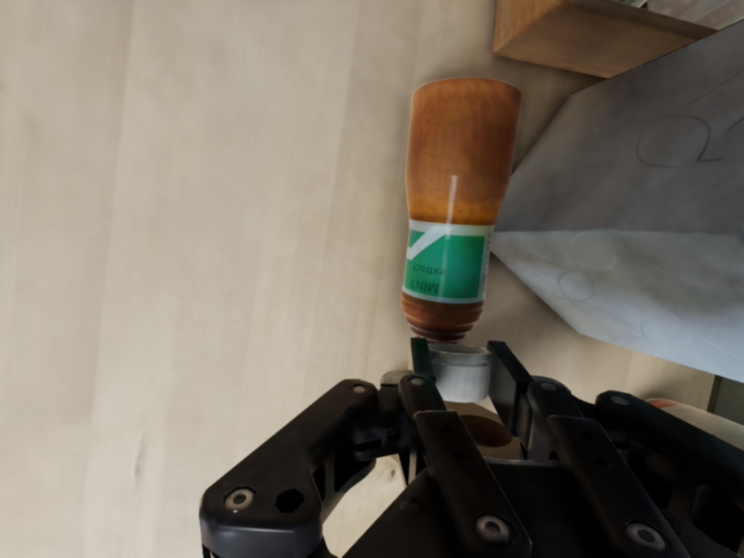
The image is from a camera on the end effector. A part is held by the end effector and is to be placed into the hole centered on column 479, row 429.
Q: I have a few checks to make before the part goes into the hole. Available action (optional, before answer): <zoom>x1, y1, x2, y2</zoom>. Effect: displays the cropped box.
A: <zoom>320, 330, 540, 550</zoom>
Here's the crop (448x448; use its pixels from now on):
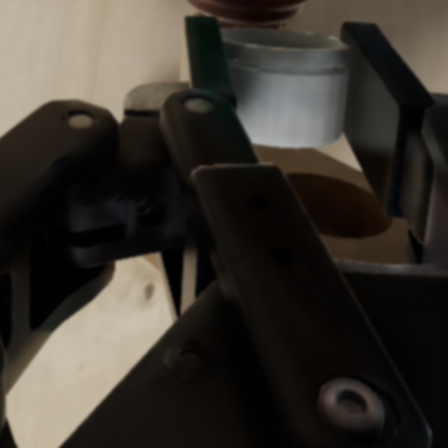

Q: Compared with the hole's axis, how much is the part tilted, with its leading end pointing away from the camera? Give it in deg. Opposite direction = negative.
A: -7

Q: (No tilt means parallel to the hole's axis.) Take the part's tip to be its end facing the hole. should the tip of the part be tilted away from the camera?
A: yes

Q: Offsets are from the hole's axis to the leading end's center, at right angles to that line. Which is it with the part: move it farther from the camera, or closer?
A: Move it farther from the camera, 20 mm.

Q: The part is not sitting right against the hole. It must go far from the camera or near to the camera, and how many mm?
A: Far from the camera, by 20 mm.

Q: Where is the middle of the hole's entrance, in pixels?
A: (324, 202)

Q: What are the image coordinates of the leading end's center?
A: (273, 131)

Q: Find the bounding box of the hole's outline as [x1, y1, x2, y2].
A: [259, 172, 392, 238]

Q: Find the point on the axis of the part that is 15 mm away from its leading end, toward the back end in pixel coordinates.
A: (276, 59)

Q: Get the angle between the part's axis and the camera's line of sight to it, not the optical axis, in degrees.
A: 76°

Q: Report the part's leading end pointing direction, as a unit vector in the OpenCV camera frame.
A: [-0.05, 1.00, -0.03]

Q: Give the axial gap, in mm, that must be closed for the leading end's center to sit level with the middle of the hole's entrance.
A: 23 mm

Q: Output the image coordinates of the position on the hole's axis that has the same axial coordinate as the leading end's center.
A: (335, 109)

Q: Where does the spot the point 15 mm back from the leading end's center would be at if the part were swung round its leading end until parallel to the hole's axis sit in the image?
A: (280, 62)

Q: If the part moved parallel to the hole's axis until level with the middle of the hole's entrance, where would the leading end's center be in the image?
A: (263, 232)

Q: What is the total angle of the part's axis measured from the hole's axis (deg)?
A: 8°
